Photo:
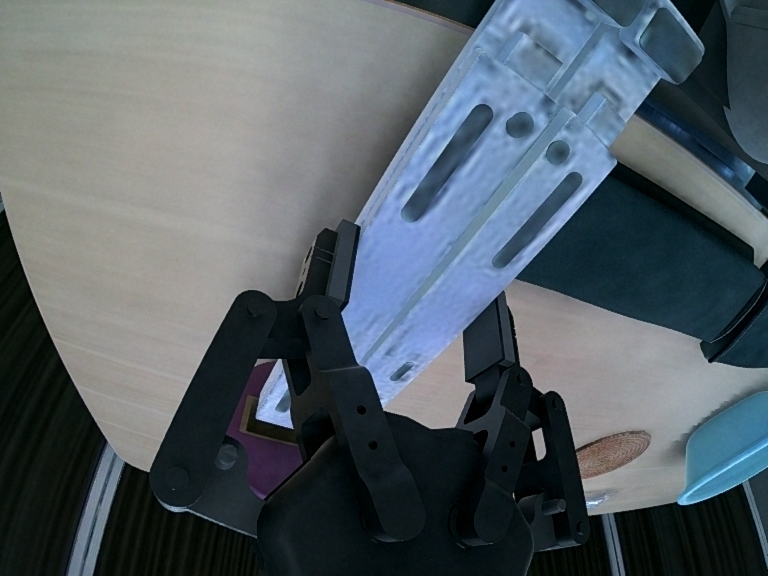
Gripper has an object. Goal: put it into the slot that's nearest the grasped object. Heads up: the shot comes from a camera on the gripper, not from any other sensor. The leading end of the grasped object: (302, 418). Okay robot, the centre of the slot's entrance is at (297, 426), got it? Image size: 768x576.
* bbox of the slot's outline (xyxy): [245, 398, 345, 454]
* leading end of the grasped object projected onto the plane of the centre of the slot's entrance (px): (299, 424)
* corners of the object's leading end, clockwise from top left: (260, 392), (346, 416), (344, 442), (254, 418)
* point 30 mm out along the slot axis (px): (308, 406)
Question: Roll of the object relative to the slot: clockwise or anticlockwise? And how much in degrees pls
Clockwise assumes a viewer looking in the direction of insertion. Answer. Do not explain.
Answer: 0.7 degrees anticlockwise
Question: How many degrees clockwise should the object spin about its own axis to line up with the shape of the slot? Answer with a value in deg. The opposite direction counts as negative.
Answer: +0.7
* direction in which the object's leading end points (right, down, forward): [-0.47, 0.64, 0.60]
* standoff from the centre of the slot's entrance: 9.9 mm
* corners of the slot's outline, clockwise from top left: (253, 398), (345, 421), (343, 454), (245, 431)
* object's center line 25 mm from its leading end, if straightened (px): (312, 400)
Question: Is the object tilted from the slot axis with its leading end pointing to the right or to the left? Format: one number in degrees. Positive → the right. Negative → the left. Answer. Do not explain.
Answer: -5.0
